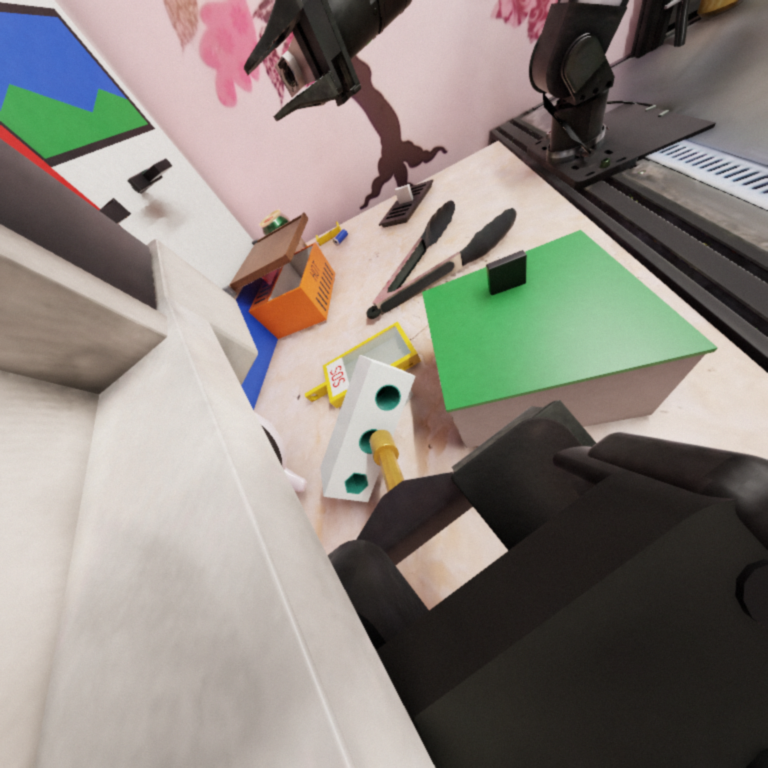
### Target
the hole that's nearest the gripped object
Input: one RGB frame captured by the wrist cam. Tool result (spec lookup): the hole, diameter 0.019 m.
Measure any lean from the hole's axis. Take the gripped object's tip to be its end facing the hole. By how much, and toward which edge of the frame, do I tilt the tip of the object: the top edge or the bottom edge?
5° toward the bottom edge
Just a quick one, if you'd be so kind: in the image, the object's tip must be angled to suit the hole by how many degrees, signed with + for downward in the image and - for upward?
+5°
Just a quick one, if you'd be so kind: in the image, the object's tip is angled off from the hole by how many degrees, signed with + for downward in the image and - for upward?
-5°
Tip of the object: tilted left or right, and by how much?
Right by 7°
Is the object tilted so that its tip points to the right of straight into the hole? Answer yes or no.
yes
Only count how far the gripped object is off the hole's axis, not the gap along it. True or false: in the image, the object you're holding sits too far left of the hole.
False
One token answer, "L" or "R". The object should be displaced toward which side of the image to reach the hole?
L
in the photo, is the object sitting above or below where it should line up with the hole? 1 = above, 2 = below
1
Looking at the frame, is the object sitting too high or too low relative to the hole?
Too high
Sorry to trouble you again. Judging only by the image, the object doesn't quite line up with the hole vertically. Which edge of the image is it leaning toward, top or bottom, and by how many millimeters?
Top, 8.1 mm
